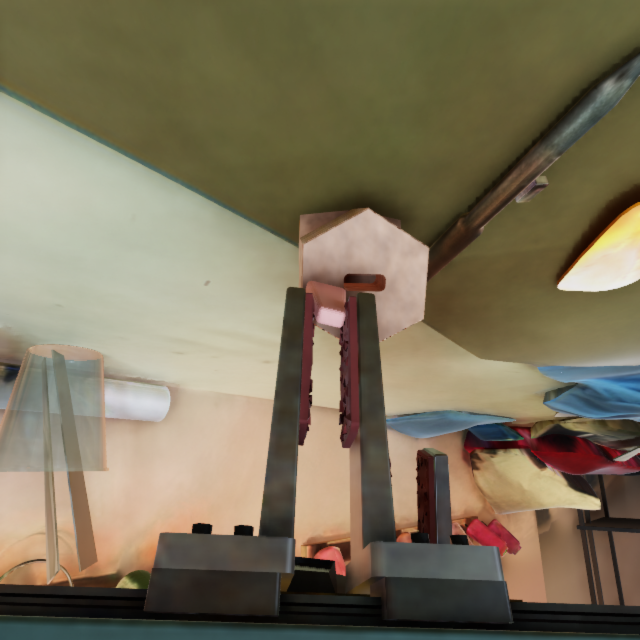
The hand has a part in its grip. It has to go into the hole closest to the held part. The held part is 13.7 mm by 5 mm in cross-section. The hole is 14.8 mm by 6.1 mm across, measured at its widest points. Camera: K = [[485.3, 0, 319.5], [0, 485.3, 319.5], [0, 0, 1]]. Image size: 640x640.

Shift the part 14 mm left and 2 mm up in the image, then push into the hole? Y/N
No. That move goes the wrong way. Tilt the part's rear end 4° up in the image, pivoting on its leading end. Twist it 13° counterclockwise, as seen from its rear end. Move the part 14 mm right and 2 mm up in the image. Then guide it straight in.

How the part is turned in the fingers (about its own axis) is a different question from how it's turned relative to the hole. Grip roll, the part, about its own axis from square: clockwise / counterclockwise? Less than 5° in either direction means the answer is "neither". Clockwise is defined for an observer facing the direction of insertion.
Clockwise
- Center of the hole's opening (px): (364, 282)
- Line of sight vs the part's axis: 14°

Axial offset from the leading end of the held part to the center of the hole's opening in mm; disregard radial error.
Hard to tell when looking along the axis: probably 0 to 7 mm. A side view would settle it.
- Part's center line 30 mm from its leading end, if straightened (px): (333, 306)
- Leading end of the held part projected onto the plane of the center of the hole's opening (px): (325, 289)
